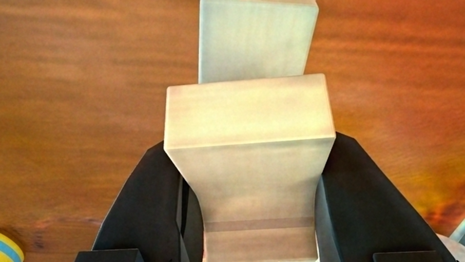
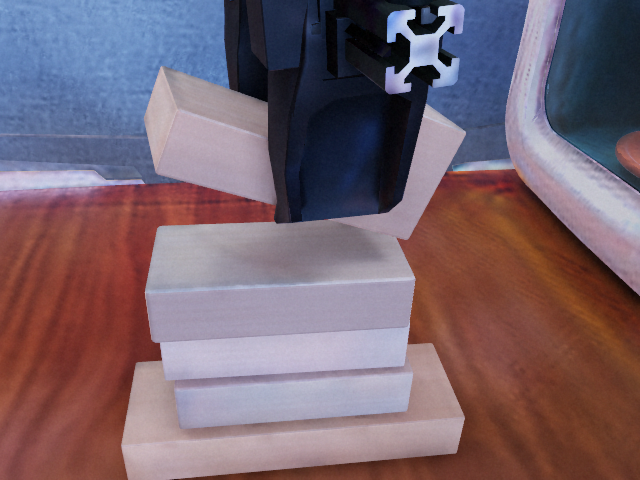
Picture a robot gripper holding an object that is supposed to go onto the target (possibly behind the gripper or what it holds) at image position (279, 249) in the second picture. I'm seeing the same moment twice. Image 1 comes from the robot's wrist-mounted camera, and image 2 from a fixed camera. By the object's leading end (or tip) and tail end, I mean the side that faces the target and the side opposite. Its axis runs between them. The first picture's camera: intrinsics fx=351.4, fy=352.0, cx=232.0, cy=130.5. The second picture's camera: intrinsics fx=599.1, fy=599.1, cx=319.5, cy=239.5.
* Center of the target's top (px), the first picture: [247, 103]
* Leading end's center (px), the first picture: [252, 143]
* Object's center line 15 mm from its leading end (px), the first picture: [255, 199]
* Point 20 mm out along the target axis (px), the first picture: [249, 149]
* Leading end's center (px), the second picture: [277, 181]
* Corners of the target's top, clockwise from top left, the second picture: [155, 223], [388, 214], [418, 279], [142, 293]
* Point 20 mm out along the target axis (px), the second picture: [279, 175]
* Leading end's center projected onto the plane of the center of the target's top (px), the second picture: [277, 247]
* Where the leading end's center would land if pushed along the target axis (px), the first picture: [250, 102]

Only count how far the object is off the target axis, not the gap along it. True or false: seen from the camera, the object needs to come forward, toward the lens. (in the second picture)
True

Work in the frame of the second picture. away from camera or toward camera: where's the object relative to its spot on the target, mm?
away from camera, 0.8 mm

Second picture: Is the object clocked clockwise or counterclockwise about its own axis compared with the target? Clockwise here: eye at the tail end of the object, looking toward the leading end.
Counterclockwise

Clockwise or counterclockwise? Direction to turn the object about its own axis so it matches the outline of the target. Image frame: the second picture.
Clockwise

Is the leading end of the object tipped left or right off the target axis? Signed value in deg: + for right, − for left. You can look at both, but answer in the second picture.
-22.3

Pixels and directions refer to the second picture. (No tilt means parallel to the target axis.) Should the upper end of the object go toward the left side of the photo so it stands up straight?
Yes

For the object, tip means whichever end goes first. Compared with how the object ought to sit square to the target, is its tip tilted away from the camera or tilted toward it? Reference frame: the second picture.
Toward it

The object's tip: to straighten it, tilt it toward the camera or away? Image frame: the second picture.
Away, by 6.2°.

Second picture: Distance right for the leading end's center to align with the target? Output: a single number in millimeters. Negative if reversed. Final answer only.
+0.4

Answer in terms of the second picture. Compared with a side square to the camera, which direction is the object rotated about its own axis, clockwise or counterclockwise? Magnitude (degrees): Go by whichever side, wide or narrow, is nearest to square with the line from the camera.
Counterclockwise, 23.8°

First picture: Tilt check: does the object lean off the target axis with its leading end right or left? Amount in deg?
Left, 0.8°

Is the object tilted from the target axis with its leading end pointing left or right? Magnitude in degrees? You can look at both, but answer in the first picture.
Left, 0.8°
